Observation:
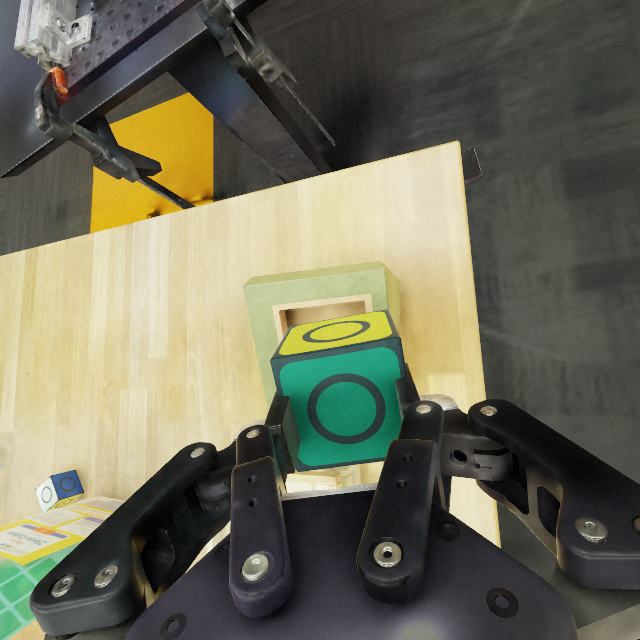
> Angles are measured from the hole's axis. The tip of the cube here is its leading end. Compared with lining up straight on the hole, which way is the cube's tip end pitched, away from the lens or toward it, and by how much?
Away from the lens, 5°

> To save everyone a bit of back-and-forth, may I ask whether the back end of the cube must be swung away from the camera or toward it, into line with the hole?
Away

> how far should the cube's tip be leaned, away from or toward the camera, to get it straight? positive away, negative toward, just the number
-5°

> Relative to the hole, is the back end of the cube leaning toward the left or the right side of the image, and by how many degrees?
Toward the left side, 2 degrees

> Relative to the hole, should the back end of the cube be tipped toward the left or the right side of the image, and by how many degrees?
Toward the right side, 2 degrees

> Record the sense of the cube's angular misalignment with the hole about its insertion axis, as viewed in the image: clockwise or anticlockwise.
anticlockwise

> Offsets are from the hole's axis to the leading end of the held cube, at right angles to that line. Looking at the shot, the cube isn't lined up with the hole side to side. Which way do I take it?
Left

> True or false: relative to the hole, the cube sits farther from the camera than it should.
False
